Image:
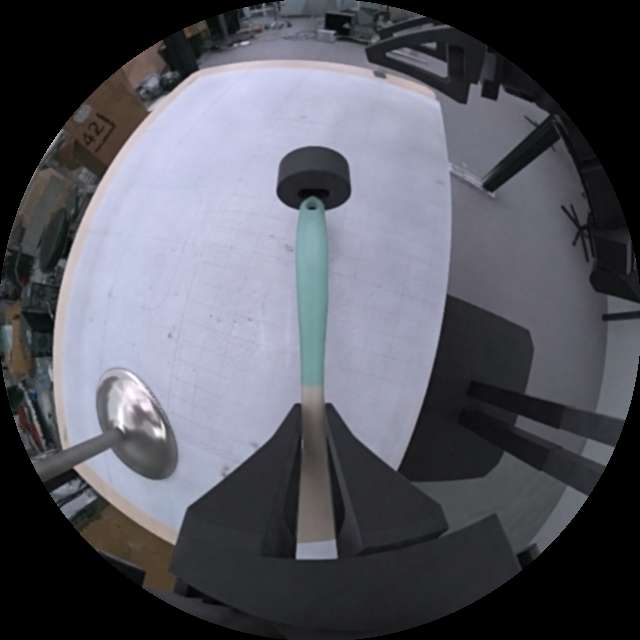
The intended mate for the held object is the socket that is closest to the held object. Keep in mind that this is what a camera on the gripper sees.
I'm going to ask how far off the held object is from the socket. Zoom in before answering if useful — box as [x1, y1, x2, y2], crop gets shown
[270, 160, 410, 300]
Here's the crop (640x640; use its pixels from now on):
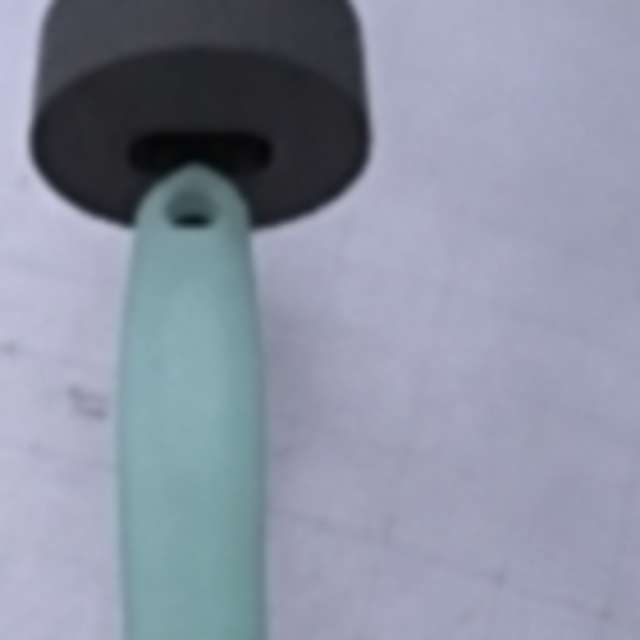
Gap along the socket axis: 4.1 mm

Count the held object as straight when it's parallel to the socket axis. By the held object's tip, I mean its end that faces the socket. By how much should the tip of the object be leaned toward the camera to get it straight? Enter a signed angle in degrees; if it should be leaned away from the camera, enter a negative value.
7°
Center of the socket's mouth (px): [200, 154]
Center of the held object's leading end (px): [195, 178]

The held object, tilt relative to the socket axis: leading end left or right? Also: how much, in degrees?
0°
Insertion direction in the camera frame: [-0.01, -1.00, 0.05]
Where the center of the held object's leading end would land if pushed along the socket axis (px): [195, 155]
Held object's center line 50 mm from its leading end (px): [196, 509]
